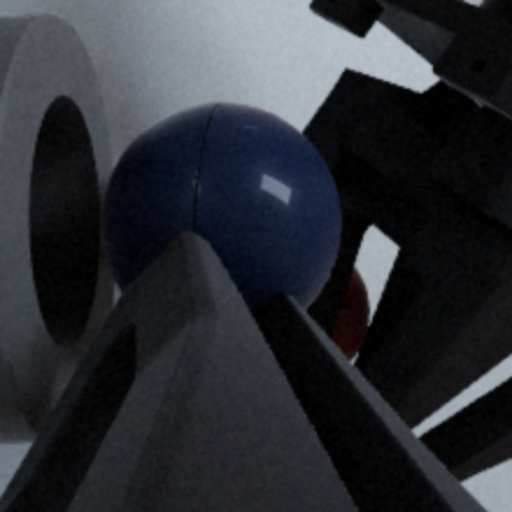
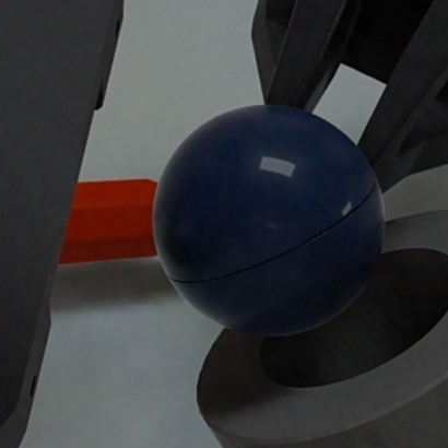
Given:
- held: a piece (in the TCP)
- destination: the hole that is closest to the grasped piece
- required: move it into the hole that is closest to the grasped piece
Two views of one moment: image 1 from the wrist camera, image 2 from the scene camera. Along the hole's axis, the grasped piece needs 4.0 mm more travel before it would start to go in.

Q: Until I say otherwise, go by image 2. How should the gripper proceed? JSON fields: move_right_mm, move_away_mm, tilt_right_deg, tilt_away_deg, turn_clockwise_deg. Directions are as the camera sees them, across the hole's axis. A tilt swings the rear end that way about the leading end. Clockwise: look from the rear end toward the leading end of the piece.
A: {"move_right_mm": 6.0, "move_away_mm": 2.1, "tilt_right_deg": -3, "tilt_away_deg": -6, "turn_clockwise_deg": 0}

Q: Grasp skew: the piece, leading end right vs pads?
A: yes
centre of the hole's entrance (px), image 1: [69, 219]
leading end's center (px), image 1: [107, 216]
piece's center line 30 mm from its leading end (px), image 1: [307, 224]
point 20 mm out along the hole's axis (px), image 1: [208, 212]
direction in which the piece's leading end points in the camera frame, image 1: [-0.98, 0.00, 0.18]
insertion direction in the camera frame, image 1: [-0.99, 0.06, 0.08]
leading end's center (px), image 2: [317, 318]
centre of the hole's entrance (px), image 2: [358, 314]
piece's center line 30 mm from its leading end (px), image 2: [233, 146]
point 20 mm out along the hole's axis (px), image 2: [302, 211]
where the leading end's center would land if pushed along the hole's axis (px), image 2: [328, 337]
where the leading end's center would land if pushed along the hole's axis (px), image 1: [81, 218]
